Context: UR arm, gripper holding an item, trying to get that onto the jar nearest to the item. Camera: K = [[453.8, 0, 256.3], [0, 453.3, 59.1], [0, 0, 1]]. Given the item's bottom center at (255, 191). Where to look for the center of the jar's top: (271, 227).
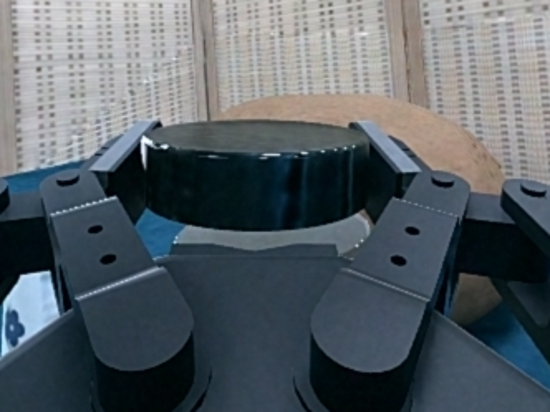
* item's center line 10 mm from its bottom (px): (255, 157)
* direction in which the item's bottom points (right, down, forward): [-0.01, 1.00, -0.01]
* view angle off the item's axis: 74.4 degrees
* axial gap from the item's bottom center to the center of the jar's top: 11.8 mm
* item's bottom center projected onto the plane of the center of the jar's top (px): (258, 232)
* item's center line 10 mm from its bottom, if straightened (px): (252, 157)

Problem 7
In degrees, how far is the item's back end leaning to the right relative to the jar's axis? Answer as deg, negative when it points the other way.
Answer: 5.3

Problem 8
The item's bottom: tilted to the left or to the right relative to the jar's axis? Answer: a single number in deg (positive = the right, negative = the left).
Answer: -5.3

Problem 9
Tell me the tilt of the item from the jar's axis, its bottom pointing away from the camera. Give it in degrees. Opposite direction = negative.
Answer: 1.2

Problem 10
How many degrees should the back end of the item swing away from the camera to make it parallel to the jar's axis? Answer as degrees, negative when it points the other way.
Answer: 1.2

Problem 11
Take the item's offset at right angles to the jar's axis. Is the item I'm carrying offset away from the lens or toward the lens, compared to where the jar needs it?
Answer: It's offset toward the lens.
